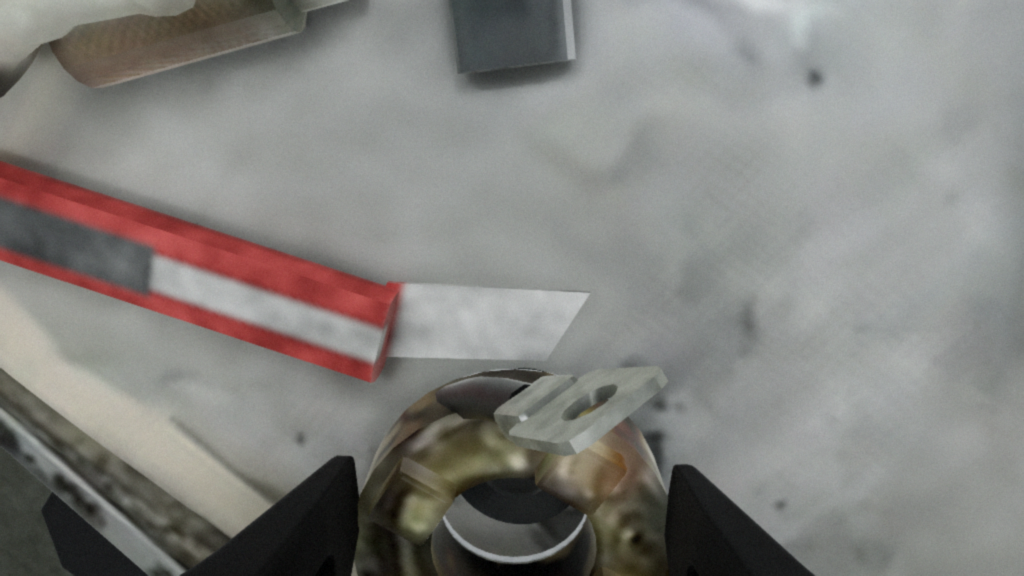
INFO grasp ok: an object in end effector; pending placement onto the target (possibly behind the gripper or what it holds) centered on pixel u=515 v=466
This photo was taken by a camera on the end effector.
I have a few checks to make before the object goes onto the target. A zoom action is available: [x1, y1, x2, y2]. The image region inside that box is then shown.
[220, 116, 680, 576]
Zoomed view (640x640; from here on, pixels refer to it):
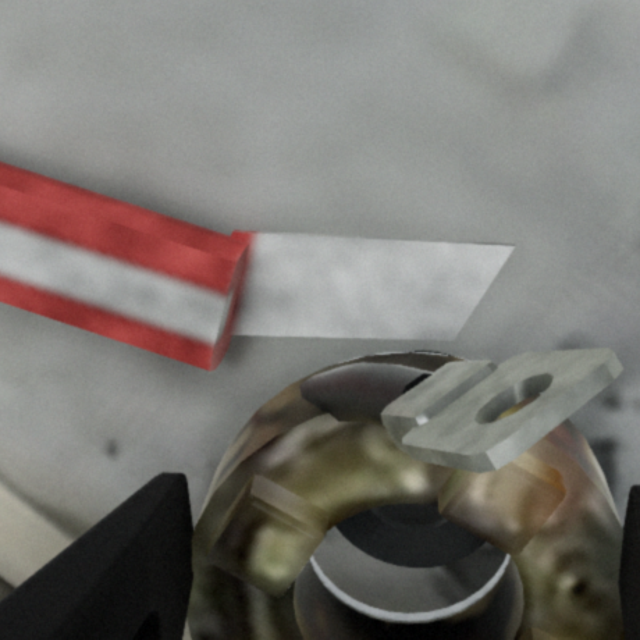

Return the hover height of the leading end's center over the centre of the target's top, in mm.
3.3 mm

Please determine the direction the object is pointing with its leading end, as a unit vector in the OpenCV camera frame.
[0.01, -0.31, 0.95]

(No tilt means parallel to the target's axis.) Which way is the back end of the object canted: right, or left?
It's canted right.

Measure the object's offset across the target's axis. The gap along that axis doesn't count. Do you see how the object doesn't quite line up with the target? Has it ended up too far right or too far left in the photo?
It's ended up too far right.

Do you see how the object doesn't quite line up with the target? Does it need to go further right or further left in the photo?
It needs to go further left.

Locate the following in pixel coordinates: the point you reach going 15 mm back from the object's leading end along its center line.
[408, 603]

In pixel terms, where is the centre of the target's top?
[411, 487]

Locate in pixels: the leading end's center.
[409, 527]

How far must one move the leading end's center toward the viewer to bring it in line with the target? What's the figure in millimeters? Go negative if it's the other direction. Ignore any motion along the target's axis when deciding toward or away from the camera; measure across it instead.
4.0

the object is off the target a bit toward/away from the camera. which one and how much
away, 4.0 mm

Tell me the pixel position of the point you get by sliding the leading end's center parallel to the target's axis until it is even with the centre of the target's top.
[412, 513]
